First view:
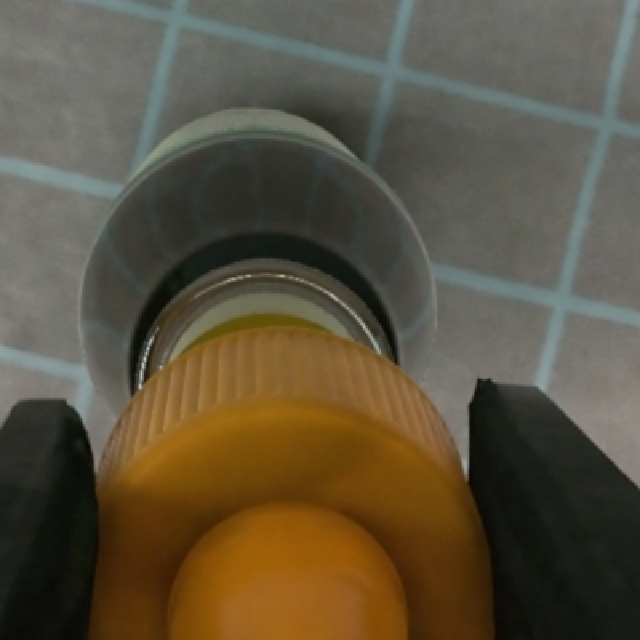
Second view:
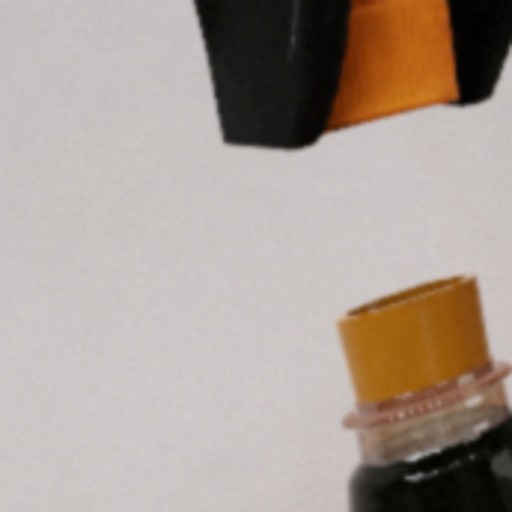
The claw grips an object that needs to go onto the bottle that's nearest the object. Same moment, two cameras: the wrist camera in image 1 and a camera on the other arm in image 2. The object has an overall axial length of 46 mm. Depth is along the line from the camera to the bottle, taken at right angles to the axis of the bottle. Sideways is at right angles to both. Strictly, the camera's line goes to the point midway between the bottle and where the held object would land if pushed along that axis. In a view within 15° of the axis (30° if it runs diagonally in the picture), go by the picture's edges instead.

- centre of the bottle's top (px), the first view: [268, 431]
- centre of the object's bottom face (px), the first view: [280, 509]
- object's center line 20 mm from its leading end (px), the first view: [290, 621]
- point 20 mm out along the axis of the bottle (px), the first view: [274, 491]
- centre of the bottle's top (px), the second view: [404, 295]
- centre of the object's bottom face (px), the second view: [366, 122]
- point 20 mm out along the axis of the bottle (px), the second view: [385, 187]
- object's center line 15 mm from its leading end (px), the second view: [359, 40]
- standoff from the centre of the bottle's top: 32.6 mm
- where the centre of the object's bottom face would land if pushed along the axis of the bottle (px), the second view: [396, 297]
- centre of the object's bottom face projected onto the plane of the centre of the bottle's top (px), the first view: [269, 407]
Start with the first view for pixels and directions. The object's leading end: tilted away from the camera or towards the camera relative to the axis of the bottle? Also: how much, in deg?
towards, 3 deg
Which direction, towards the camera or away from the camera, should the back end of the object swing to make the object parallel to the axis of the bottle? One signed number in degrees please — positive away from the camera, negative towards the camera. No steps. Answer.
-3
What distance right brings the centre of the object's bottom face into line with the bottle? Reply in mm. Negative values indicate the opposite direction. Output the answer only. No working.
-0.4
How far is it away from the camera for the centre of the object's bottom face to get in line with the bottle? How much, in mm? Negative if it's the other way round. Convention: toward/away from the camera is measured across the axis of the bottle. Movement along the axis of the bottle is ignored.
+2.5
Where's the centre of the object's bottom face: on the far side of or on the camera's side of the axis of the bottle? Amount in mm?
camera's side, 2.5 mm
